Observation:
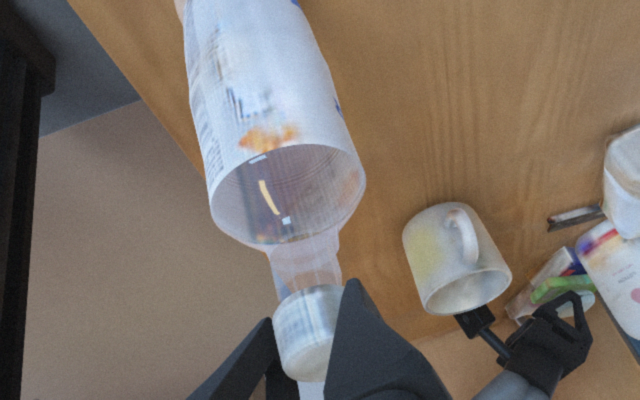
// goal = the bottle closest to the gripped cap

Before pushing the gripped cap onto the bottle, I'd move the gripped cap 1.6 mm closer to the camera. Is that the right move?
No. That move goes the wrong way. Tilt the gripped cap's tail end 7° farther from the camera, pivoting on its leading end. Move the gripped cap 1.6 mm farther from the camera. Then push it straight on.
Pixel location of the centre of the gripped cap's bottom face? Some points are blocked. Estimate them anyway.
(315, 308)
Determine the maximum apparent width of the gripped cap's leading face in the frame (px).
83 px
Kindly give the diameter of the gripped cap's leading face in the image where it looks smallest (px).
45 px
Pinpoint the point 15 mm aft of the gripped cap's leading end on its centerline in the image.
(326, 348)
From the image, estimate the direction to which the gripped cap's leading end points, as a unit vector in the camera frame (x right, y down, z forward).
[-0.23, -0.70, 0.67]
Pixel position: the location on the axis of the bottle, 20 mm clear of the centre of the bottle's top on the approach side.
(324, 342)
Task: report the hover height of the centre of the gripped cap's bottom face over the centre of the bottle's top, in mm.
8.7 mm
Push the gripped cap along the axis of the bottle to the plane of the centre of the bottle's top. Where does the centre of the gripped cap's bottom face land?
(309, 285)
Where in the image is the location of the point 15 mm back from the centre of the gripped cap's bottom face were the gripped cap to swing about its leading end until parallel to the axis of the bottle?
(327, 351)
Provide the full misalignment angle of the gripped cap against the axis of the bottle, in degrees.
7°
